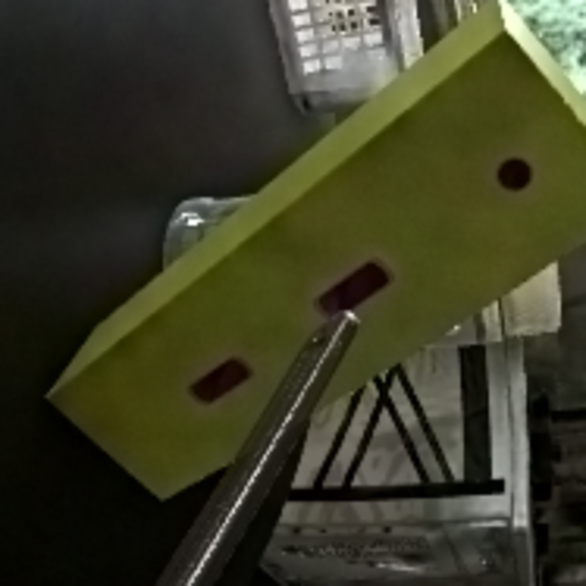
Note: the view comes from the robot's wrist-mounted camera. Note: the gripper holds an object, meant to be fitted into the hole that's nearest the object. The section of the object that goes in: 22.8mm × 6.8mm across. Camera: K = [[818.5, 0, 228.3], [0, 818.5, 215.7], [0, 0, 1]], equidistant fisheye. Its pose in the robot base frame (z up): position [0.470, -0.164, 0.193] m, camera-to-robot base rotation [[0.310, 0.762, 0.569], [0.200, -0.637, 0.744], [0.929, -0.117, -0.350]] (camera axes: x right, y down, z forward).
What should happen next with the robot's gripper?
Swing the object's tail end 9° to the right and 6° toward the viewer, pivoting on its leading end. Turn it 3° clockwise, as seen from its tail end. Move the object 1.8 mm to the right and 7.0 mm toward the viewer. Then guide it straight in.

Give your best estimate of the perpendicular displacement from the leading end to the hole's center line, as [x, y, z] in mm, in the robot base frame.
[-5.5, 1.3, 4.4]

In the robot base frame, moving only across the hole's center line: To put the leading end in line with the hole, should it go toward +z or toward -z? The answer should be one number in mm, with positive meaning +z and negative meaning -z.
4.4

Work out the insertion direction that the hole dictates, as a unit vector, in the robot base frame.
[0.23, 0.97, 0.00]
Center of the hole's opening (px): (353, 290)
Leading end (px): (338, 321)
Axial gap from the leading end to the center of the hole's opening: 9.3 mm
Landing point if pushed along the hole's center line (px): (343, 306)
